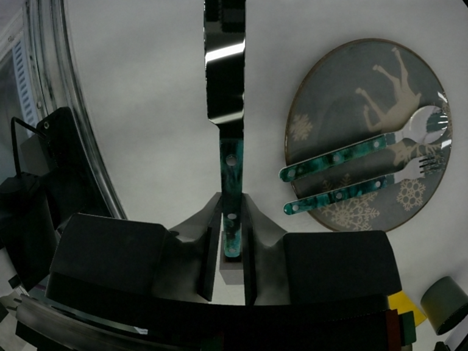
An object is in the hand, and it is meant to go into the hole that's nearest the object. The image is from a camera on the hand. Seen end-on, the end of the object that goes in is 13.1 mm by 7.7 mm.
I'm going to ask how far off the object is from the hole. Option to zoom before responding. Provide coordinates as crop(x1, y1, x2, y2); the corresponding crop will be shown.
crop(170, 180, 270, 280)
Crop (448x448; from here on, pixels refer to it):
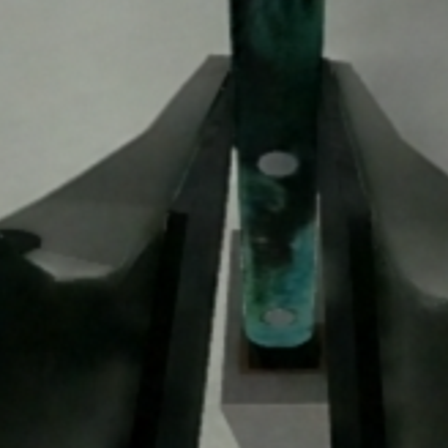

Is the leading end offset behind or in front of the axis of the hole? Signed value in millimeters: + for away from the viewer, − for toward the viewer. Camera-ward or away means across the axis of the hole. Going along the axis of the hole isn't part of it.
1

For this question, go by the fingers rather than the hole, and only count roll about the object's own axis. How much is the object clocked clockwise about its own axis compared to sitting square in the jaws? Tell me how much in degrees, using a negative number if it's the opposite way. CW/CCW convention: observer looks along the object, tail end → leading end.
-2

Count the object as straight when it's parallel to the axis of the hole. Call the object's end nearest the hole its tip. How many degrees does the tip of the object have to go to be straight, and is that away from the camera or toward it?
2°, away from the camera

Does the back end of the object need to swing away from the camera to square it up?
No

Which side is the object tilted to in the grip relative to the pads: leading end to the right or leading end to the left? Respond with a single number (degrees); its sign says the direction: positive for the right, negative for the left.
1

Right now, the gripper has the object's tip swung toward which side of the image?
Left

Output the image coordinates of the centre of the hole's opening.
(284, 349)

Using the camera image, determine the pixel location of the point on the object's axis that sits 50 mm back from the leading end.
(278, 181)

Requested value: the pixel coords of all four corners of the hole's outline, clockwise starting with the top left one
(249, 329), (321, 327), (320, 369), (247, 370)

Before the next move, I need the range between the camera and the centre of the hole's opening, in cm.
21.0 cm

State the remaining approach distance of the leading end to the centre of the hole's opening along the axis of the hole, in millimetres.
5 mm

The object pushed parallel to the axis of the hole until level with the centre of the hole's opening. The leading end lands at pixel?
(282, 343)

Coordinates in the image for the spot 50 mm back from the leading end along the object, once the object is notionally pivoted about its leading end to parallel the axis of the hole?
(241, 197)
